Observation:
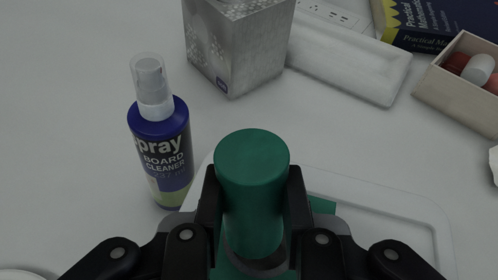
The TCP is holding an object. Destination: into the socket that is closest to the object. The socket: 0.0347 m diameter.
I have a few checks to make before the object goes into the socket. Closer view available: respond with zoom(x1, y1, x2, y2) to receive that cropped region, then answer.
zoom(130, 80, 330, 280)
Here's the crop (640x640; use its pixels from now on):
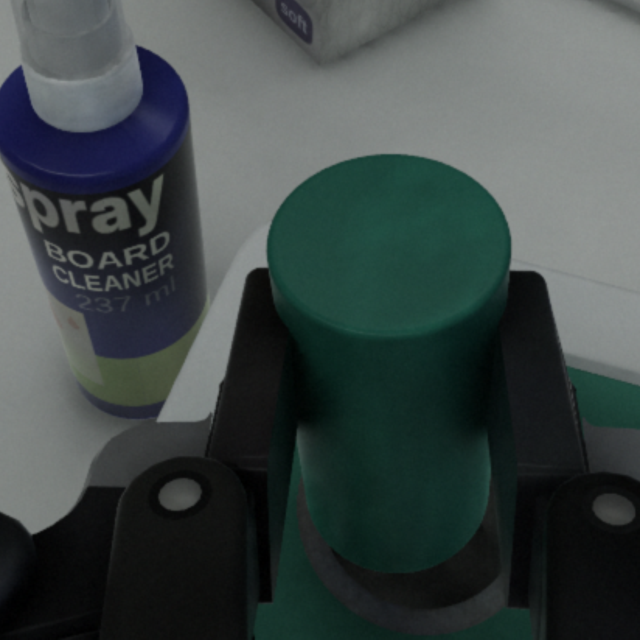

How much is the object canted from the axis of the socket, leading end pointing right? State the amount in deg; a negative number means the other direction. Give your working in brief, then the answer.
Leading end at (397, 485)
50 mm back along its center line: (391, 288)
If it were straight, that would be at (431, 326)
The difference has a component of 49.2 px left
At about 8.06 px/mm, that's 49.2 / 8.06 = 6.1 mm
Its back end leans asin(6.1 / 50) = 7° that way, so its leading end points right
=> 7

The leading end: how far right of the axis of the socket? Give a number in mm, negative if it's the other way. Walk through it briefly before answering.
Leading end at (397, 485), socket at (420, 504)
Gap along the axis ≈ 13.9 mm
Pushed straight in, it lands at (390, 517)
Its miss has a component of 26.7 px left
Scale that way ≈ 5.84 px/mm
Offset = 26.7 / 5.84 = 4.6 mm
=> -4.6

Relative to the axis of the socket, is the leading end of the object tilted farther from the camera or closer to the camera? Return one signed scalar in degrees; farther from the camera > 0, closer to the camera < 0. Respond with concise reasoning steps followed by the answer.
Leading end at (397, 485)
50 mm back along its center line: (391, 288)
If it were straight, that would be at (431, 326)
The difference has a component of 29.3 px farther from the camera
At about 6.89 px/mm, that's 29.3 / 6.89 = 4.3 mm
Its back end leans asin(4.3 / 50) = 5° that way, so its leading end points closer to the camera
=> -5

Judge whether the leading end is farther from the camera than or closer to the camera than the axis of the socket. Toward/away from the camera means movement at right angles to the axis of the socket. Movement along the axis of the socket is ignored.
Closer

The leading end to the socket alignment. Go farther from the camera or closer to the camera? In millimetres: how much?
3.7 mm farther
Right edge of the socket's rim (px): (519, 531)
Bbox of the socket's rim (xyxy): [320, 411, 519, 609]
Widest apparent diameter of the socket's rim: 204 px
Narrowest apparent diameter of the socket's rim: 192 px
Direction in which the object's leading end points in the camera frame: [0.03, 0.70, 0.71]
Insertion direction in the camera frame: [-0.07, 0.61, 0.79]
